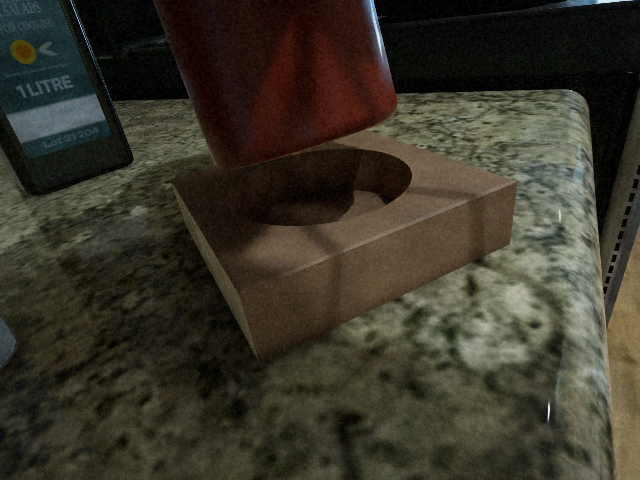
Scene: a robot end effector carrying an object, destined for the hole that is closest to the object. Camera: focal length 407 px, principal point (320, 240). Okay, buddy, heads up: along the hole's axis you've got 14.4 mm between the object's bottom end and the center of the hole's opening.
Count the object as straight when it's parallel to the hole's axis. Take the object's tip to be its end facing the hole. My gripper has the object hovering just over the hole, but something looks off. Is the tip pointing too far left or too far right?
Too far right.
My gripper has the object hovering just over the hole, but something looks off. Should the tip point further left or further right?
Further left.
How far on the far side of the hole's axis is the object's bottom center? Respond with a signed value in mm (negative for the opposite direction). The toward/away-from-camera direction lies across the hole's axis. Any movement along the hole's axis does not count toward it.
3
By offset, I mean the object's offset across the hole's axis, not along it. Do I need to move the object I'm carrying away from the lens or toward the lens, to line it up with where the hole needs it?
I need to move it toward the lens.
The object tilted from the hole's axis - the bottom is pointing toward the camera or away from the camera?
Toward
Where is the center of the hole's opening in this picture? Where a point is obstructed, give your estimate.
(318, 180)
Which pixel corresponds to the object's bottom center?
(308, 143)
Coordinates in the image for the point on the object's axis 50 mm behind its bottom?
(265, 4)
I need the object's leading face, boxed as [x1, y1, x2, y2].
[222, 116, 396, 172]
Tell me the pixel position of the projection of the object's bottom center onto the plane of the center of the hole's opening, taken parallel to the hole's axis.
(313, 178)
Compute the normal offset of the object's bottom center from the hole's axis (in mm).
3 mm
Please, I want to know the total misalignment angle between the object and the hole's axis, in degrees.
17°
